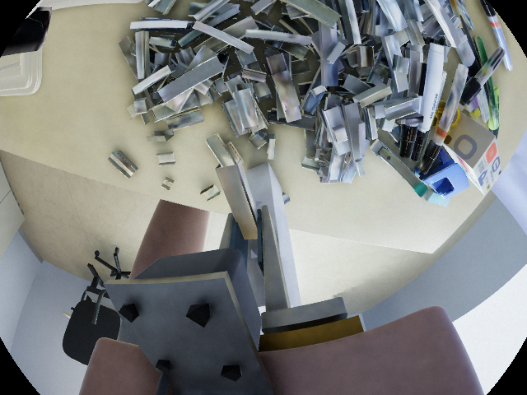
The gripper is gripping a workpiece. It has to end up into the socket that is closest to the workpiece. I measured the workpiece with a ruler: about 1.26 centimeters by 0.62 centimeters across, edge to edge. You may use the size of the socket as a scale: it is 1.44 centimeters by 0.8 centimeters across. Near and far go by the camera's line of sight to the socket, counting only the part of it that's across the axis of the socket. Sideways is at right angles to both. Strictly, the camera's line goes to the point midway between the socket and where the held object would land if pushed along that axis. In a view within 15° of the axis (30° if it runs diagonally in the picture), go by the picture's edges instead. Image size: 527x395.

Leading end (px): (253, 235)
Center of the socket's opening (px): (260, 251)
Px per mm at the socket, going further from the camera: 1.1
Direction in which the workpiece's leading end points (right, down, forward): [0.24, 0.83, 0.50]
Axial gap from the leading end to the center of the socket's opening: 16.5 mm
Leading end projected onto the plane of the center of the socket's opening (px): (263, 249)
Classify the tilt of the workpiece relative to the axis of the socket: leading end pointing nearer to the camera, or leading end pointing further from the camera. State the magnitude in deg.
Nearer, 4°
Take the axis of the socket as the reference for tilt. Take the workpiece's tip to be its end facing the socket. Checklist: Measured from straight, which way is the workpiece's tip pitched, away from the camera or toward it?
The tip is pitched 4° toward the camera.
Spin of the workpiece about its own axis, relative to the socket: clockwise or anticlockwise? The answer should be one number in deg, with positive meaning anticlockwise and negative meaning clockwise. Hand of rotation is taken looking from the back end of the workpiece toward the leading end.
-10
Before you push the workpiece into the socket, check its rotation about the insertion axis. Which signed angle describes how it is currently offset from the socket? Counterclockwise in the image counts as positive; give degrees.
-10°
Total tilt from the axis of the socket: 14°
